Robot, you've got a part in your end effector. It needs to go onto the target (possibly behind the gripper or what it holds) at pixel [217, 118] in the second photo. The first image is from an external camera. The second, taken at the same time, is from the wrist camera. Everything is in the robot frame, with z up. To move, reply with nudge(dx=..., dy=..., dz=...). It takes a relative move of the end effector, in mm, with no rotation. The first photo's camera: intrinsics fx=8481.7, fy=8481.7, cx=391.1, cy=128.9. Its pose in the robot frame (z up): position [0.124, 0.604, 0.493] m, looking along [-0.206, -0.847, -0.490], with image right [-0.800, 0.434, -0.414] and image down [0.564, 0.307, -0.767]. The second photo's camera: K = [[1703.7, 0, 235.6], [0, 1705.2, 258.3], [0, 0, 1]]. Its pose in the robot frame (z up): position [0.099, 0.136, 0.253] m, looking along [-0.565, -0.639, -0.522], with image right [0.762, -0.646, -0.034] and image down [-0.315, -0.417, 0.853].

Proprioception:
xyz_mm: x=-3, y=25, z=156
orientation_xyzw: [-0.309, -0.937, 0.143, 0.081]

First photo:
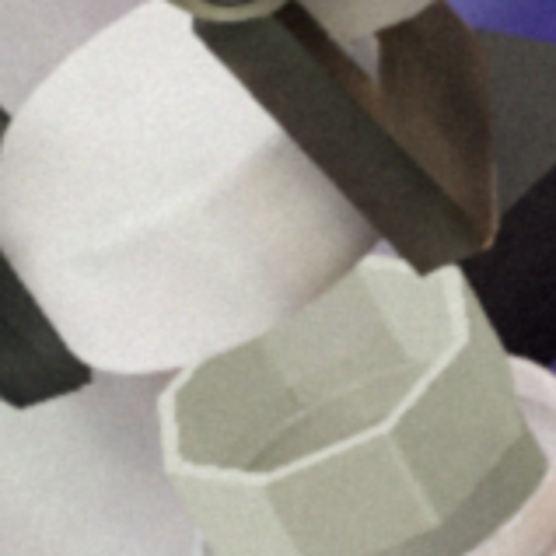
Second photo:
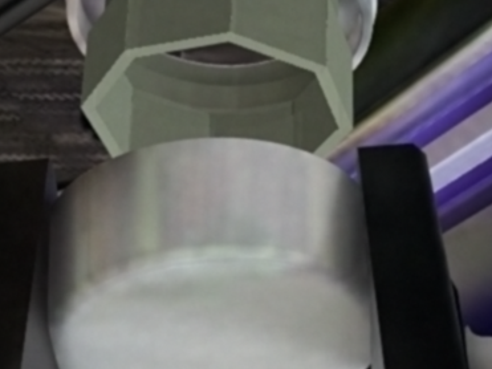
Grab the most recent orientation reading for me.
[-0.309, -0.937, 0.143, 0.081]

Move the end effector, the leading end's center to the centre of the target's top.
nudge(dx=1, dy=1, dz=-14)
